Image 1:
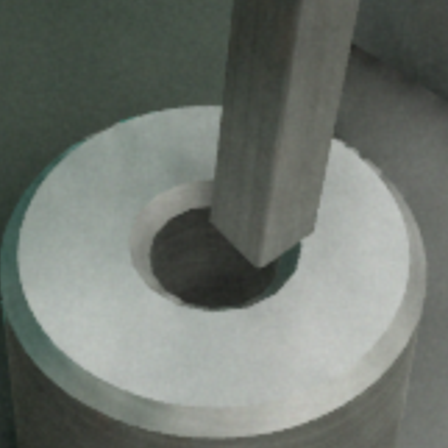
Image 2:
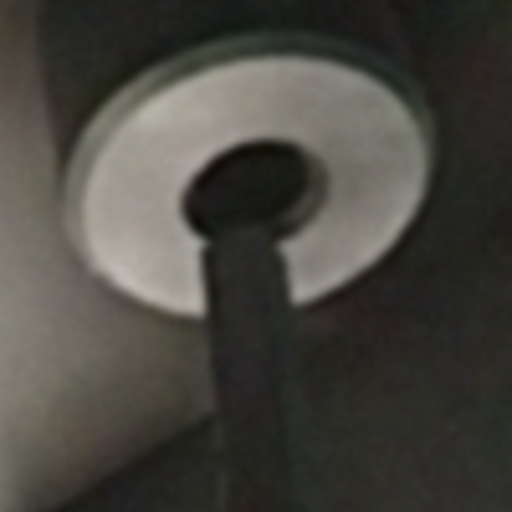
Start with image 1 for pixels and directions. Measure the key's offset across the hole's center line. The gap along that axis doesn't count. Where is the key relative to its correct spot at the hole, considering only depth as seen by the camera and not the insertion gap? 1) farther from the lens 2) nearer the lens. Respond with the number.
2
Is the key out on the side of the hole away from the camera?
No
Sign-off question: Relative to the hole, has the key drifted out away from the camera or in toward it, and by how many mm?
In toward the camera, 1.3 mm
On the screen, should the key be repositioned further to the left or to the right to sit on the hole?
It should be repositioned further to the left.
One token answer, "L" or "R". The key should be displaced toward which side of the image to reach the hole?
L
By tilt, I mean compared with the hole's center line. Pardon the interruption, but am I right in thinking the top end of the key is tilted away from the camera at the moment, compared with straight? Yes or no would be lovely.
No
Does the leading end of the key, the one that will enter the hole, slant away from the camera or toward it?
away
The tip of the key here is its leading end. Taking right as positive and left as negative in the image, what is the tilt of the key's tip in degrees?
-3°
